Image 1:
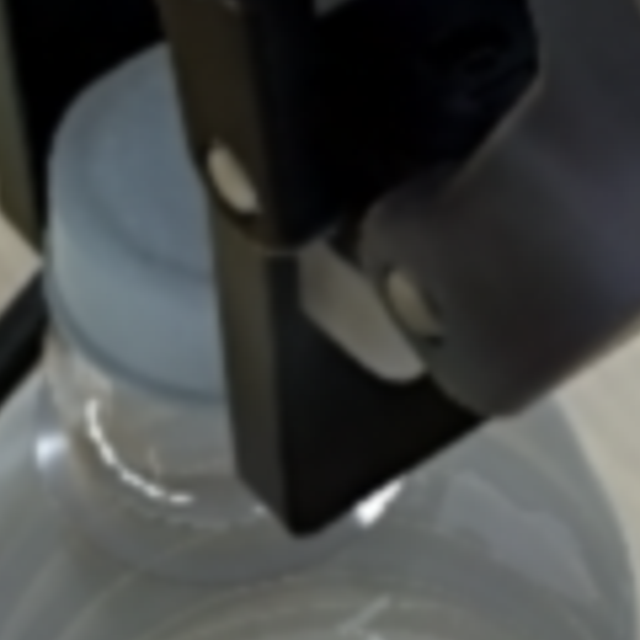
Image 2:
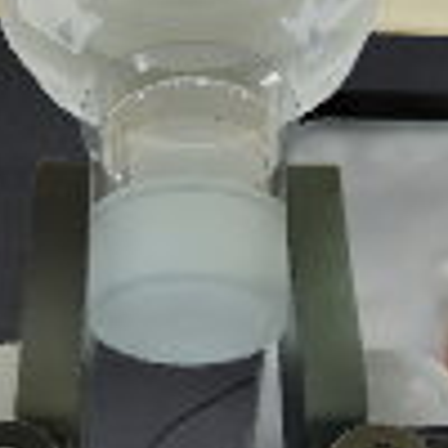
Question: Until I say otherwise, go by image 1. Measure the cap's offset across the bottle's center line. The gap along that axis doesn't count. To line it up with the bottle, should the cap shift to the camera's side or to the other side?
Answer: the camera's side
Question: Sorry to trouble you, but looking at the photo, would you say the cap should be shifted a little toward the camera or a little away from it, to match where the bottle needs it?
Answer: toward
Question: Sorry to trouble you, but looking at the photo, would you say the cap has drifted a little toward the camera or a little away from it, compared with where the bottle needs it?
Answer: away
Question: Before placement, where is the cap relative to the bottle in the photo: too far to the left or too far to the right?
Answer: It's too far to the right.
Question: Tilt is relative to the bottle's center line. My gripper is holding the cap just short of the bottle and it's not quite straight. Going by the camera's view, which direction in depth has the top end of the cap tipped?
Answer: Away from the camera
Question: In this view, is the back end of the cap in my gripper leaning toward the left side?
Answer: No
